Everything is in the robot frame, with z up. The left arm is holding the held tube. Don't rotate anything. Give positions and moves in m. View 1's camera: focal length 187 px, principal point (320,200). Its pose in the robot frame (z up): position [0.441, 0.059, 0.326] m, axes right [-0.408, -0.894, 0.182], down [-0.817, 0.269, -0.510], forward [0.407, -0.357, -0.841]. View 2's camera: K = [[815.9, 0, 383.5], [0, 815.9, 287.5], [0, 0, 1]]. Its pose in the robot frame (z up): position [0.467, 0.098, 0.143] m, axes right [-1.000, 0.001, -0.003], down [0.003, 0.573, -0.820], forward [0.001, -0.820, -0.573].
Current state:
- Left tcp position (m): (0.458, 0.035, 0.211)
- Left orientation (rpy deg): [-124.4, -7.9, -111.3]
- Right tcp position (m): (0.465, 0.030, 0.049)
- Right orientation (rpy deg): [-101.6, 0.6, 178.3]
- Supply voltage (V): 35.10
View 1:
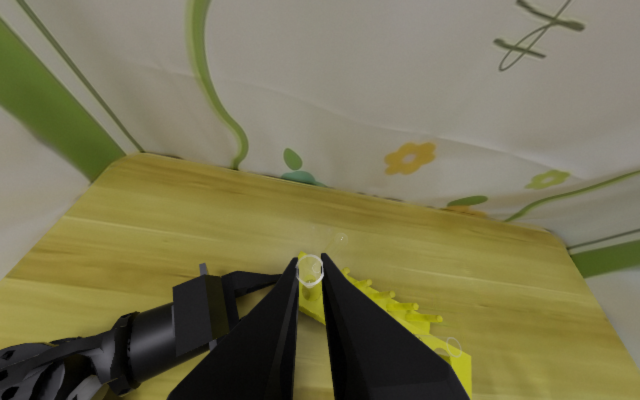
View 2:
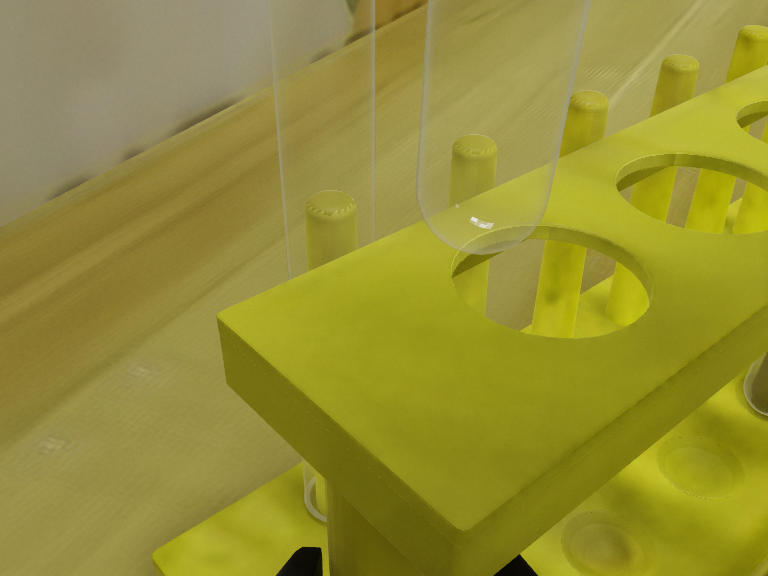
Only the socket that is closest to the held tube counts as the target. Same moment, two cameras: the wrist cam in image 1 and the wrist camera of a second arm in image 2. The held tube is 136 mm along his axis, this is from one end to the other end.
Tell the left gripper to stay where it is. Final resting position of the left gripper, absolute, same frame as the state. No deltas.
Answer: (0.458, 0.035, 0.211)
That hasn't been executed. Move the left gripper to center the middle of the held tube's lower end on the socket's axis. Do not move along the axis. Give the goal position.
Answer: (0.449, 0.036, 0.211)
